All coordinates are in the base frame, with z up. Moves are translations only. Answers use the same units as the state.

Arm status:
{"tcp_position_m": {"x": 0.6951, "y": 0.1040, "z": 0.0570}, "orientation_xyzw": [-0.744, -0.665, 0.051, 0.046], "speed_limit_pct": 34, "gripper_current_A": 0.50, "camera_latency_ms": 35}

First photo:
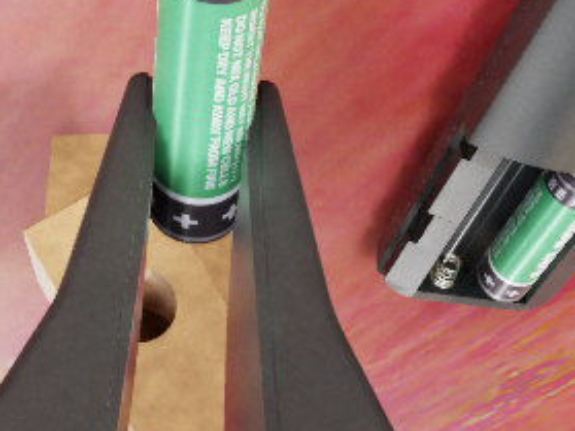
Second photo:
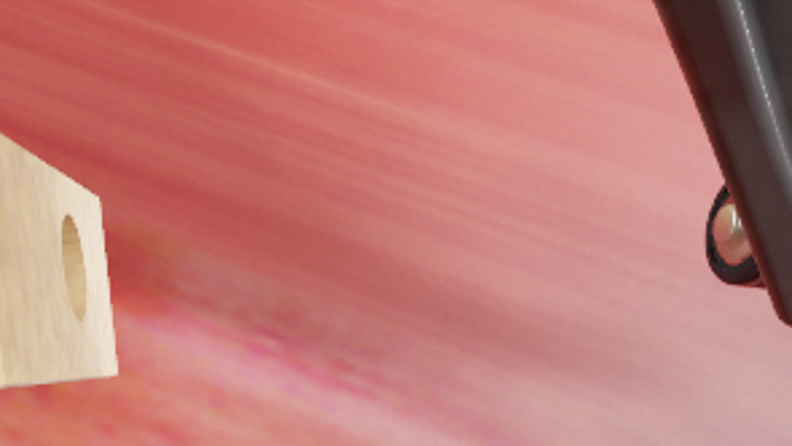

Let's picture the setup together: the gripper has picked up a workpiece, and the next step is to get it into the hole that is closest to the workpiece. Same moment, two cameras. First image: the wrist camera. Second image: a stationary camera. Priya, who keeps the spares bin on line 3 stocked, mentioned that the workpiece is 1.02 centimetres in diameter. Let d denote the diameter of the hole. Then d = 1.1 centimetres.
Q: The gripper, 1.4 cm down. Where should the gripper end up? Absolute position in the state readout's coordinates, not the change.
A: {"x": 0.6951, "y": 0.1040, "z": 0.0430}

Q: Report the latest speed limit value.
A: 34%
